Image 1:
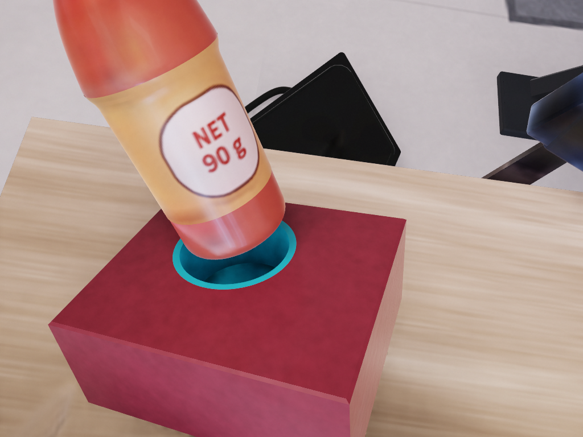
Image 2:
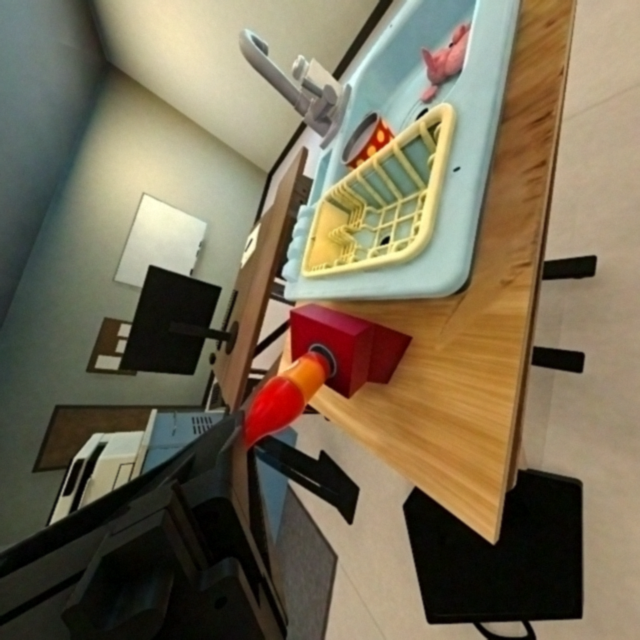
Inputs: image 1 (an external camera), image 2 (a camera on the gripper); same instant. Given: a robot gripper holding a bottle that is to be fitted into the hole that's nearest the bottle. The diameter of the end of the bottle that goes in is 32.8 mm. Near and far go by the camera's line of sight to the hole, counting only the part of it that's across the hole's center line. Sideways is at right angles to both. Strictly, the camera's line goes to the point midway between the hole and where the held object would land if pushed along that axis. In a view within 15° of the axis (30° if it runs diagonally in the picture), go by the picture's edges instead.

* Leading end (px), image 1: (239, 228)
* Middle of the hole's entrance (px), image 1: (234, 246)
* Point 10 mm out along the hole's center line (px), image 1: (229, 220)
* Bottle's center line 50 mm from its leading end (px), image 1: (158, 74)
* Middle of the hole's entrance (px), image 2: (321, 361)
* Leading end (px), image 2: (316, 365)
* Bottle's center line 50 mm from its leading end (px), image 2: (287, 394)
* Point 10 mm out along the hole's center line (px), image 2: (314, 365)
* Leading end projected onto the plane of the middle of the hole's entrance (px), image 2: (320, 362)
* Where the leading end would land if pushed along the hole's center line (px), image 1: (241, 242)
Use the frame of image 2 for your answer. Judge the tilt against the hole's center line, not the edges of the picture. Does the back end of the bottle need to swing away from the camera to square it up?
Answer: Yes
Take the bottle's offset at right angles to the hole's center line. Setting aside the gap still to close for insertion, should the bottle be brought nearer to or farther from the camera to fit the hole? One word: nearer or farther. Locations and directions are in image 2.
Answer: nearer
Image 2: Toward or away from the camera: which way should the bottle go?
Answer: Toward the camera
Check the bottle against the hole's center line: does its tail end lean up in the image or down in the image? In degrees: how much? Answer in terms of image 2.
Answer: Down, 8°
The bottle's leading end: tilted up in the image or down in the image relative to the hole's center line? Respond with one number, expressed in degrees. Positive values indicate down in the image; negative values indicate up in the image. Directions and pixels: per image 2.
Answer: -8
